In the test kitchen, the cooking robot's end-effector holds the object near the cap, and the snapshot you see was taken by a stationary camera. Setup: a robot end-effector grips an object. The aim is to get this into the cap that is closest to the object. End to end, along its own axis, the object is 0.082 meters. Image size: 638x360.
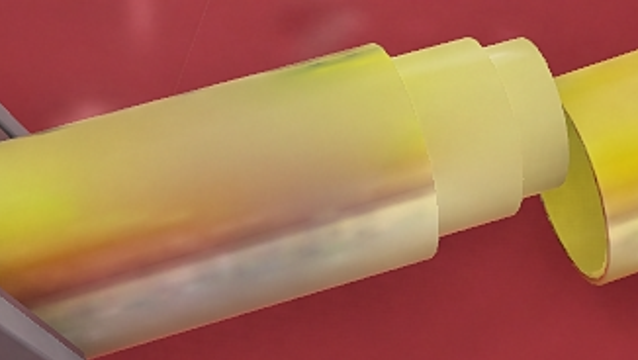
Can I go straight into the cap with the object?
Not yet. Swing the object's tail end 2 degrees toward the bottom of the picture and 2 degrees away from the viewer, pivoting on its leading end. Shift the object 8.7 mm toward the bottom of the picture and 2.0 mm away from the viewer. Then push it straight in.

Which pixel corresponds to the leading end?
(537,113)

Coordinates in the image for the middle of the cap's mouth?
(566,185)

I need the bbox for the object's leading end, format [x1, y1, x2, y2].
[508, 37, 569, 188]

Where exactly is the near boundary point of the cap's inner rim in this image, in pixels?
(594,178)

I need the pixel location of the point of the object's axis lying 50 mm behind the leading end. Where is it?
(103,236)

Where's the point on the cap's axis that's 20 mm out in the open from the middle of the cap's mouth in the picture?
(404,240)

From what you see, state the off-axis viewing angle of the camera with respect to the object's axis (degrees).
72 degrees

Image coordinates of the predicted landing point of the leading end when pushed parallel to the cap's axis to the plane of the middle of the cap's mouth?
(548,110)

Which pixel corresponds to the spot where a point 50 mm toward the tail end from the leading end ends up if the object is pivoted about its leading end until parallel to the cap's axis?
(110,256)

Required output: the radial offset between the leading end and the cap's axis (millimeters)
8.9 mm
